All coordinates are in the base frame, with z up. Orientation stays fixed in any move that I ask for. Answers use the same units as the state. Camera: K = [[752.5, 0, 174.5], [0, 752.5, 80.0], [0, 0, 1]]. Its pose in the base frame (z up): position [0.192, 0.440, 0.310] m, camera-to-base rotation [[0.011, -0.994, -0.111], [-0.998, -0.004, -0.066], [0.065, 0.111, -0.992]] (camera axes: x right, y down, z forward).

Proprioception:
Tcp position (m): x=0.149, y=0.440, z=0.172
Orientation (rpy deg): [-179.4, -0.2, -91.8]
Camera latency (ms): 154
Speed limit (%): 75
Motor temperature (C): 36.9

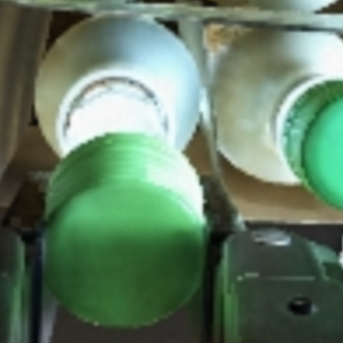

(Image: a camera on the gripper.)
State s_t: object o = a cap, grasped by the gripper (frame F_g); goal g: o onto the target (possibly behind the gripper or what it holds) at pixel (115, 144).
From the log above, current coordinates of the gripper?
x=0.149, y=0.440, z=0.172
